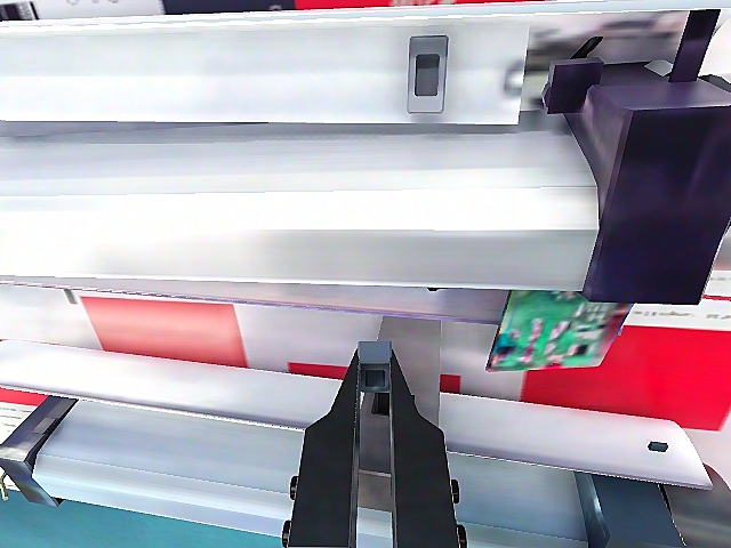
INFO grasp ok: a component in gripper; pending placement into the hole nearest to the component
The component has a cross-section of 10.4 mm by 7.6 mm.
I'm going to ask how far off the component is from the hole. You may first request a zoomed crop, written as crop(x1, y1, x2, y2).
crop(330, 310, 460, 440)
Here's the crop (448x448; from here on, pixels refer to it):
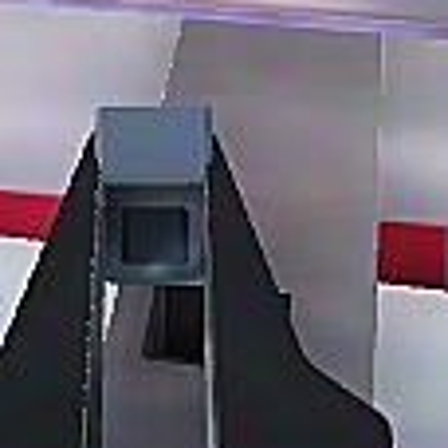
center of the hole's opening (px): (217, 325)
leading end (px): (155, 250)
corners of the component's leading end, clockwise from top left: (103, 215), (207, 215), (209, 287), (101, 287)
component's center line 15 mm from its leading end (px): (154, 170)
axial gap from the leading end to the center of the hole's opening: 11 mm
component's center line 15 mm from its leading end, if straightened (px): (155, 129)
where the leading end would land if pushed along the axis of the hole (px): (155, 331)

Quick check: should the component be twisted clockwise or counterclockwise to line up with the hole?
clockwise

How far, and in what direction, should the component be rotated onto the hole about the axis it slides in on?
9 degrees clockwise

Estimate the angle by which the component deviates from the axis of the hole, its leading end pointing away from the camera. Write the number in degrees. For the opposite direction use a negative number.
19

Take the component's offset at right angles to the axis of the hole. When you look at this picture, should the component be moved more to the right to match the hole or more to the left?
right

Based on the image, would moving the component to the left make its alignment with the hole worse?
Yes

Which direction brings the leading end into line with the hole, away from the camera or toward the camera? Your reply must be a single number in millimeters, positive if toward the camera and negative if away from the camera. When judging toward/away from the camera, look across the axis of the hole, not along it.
-1
